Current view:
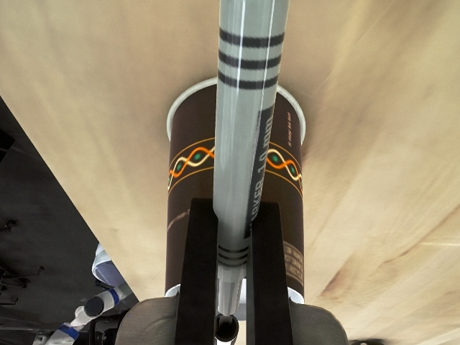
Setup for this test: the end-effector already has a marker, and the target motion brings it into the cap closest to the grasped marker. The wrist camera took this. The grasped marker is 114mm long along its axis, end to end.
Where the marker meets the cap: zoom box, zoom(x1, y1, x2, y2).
zoom(160, 215, 290, 345)
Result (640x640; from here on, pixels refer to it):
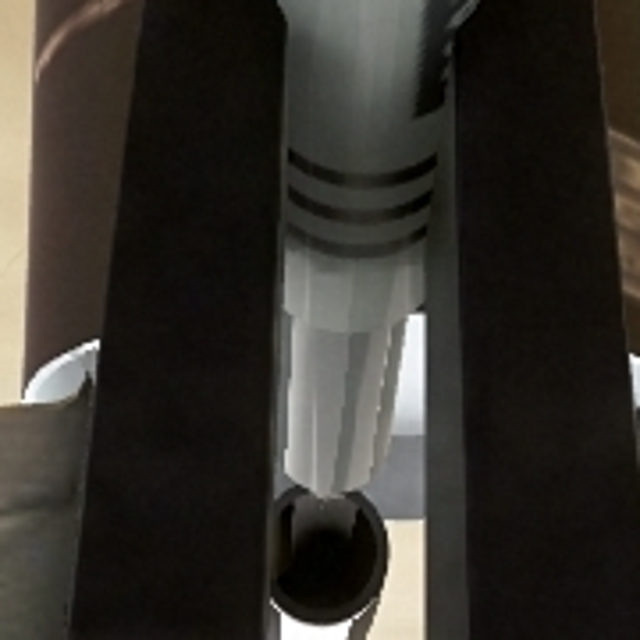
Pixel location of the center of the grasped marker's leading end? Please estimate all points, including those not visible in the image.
(331, 435)
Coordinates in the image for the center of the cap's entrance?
(322, 548)
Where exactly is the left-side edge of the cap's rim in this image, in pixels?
(267, 548)
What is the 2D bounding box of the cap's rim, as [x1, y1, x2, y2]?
[268, 491, 376, 609]
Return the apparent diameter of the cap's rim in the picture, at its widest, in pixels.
119
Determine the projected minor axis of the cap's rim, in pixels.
108
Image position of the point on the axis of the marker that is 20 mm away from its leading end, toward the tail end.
(343, 298)
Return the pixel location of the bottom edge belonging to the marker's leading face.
(331, 494)
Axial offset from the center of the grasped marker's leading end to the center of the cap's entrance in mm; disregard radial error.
Can't tell exactly when looking along the axis: about 30 to 47 mm. A look from the side would settle it.
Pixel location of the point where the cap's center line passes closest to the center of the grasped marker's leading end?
(339, 432)
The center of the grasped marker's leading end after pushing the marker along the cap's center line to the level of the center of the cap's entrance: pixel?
(315, 551)
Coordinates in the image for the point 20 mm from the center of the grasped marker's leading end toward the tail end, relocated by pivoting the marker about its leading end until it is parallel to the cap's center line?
(343, 342)
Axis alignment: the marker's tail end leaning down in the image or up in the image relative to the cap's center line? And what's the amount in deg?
9° up
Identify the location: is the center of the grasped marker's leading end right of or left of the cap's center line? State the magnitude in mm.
0.7 mm left
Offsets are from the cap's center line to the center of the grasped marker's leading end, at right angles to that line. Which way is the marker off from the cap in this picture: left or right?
left
